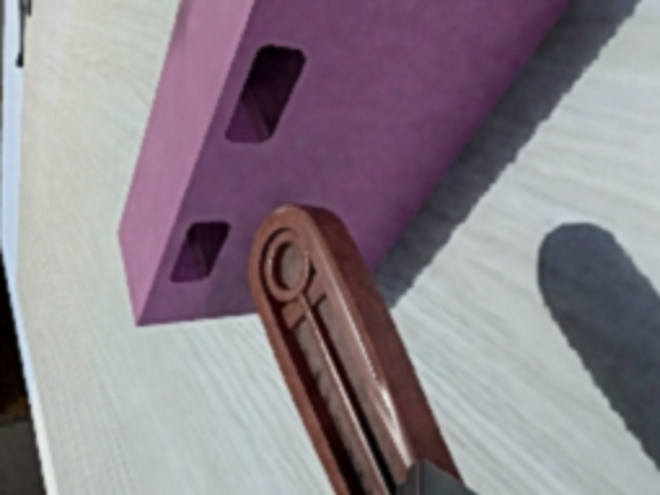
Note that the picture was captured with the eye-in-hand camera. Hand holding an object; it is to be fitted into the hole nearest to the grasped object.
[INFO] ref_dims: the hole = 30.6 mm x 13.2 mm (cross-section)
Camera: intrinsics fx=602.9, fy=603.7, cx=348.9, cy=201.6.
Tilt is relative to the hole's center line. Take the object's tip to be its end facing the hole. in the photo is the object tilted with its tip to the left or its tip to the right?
left

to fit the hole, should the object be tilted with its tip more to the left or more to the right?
right

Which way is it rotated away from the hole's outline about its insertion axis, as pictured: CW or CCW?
CW

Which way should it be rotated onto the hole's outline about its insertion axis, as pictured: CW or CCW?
CCW

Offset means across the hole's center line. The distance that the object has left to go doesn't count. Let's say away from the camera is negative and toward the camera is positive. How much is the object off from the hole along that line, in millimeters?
-12.0 mm

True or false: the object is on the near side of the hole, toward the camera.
False

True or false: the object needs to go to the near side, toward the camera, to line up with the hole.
True

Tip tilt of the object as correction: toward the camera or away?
As correction, the tip should be tilted 2° away from the camera.

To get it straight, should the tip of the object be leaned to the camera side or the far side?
Lean it 2° to the far side.

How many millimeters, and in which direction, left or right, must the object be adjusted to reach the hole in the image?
8.0 mm, right

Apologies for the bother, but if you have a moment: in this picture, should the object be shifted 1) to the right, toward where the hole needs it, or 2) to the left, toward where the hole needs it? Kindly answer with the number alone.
1

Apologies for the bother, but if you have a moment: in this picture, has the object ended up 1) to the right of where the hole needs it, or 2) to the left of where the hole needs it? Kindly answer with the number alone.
2
